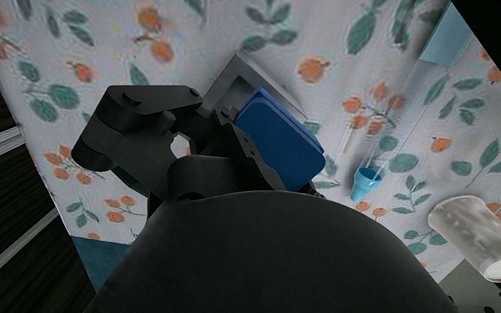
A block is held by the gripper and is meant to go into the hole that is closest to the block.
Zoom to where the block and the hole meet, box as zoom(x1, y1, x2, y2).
zoom(150, 0, 390, 240)
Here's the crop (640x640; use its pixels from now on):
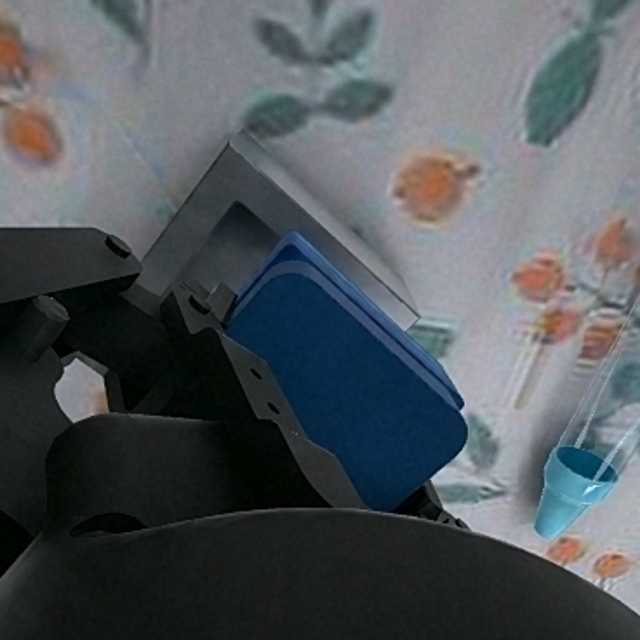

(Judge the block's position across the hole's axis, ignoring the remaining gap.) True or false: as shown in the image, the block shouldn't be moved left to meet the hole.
False

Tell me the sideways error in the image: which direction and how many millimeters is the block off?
Right, 19.3 mm

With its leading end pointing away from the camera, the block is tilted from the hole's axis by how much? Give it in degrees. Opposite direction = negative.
6.4

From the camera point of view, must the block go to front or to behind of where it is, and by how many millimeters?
To behind, 2.1 mm

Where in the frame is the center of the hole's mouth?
[250, 326]

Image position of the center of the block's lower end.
[301, 373]

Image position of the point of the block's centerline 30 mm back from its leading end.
[300, 411]

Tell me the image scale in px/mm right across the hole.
2.6

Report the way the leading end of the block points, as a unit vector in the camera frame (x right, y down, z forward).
[0.06, -0.41, 0.91]

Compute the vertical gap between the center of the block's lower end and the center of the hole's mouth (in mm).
39.7 mm

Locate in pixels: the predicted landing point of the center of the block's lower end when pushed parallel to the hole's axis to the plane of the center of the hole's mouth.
[301, 326]

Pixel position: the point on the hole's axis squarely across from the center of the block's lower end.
[240, 372]

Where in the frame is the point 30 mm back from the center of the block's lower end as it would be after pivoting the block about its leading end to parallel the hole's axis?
[300, 421]
